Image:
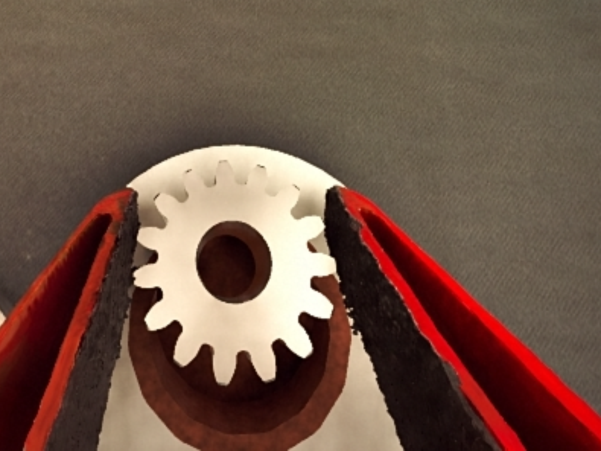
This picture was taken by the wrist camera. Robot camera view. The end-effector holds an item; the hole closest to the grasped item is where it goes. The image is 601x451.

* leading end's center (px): [226, 265]
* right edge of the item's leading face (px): [307, 266]
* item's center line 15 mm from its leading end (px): [230, 262]
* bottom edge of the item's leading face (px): [229, 362]
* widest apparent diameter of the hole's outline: 203 px
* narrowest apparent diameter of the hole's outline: 179 px
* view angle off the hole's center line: 18°
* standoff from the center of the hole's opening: 5.5 mm
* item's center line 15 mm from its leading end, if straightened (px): [230, 278]
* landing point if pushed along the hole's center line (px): [225, 261]
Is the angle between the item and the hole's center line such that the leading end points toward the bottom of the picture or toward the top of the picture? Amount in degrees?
13° down
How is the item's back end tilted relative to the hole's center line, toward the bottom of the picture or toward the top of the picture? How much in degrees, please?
13° up
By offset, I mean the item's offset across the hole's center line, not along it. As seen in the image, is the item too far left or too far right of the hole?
Too far left
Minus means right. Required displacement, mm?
-3.1 mm
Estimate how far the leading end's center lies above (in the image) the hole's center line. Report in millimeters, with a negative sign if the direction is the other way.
+16.5
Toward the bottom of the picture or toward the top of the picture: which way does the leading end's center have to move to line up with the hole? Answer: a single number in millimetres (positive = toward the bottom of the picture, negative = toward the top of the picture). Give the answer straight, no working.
+16.5
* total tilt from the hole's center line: 13°
